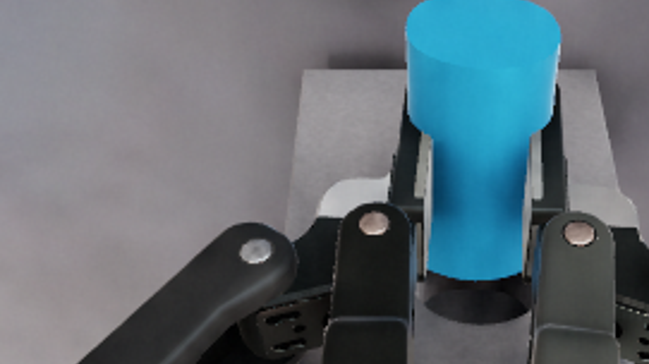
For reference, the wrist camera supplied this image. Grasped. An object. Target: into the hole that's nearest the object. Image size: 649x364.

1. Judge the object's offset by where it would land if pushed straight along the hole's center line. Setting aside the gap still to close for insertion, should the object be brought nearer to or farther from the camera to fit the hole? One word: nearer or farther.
nearer
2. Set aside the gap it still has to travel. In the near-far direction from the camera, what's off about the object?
It's too far from the camera.
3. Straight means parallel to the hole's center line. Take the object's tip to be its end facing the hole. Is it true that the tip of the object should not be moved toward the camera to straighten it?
Yes
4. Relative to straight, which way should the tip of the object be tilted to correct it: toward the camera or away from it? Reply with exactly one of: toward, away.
away
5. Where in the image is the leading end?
(474, 238)
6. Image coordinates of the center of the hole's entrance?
(479, 278)
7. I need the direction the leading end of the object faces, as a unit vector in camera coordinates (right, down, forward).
[-0.06, 0.72, 0.69]
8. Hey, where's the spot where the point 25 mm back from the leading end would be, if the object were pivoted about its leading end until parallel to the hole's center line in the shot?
(480, 168)
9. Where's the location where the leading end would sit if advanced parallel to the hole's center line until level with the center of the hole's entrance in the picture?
(471, 266)
